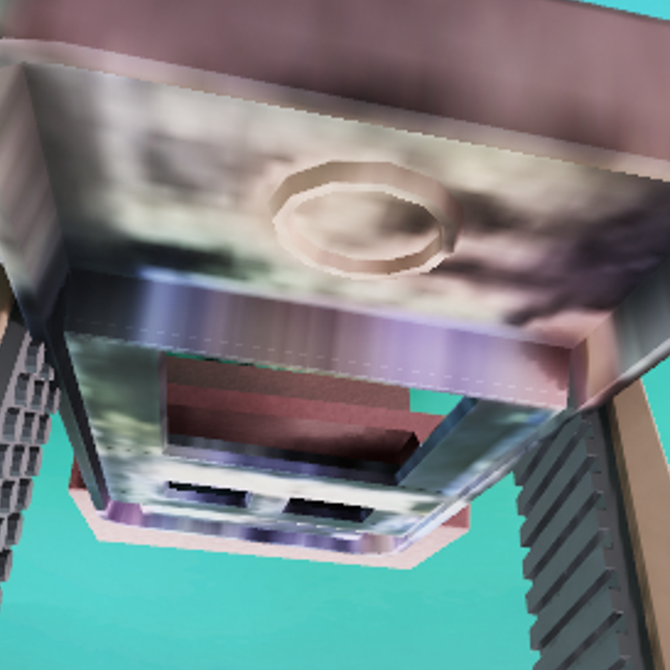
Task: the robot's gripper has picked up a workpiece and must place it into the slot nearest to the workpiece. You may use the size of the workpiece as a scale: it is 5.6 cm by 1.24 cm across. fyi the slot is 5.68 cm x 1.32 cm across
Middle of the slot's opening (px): (280, 448)
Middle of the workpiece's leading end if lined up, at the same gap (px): (281, 444)

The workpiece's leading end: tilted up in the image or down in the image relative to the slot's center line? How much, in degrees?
1° down
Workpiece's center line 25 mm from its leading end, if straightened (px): (261, 481)

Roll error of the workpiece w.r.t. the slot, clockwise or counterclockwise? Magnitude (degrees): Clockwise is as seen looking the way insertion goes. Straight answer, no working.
1° clockwise
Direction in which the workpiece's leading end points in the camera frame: [-0.18, 0.31, 0.93]

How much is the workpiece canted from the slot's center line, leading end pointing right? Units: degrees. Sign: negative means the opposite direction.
-2

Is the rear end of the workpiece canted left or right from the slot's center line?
Right
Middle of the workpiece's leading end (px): (253, 511)
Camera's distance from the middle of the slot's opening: 18.1 cm
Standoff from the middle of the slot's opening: 2.4 mm

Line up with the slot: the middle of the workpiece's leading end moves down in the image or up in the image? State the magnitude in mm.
13.7 mm up

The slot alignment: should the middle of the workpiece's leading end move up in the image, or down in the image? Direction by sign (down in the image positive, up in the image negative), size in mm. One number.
-13.7
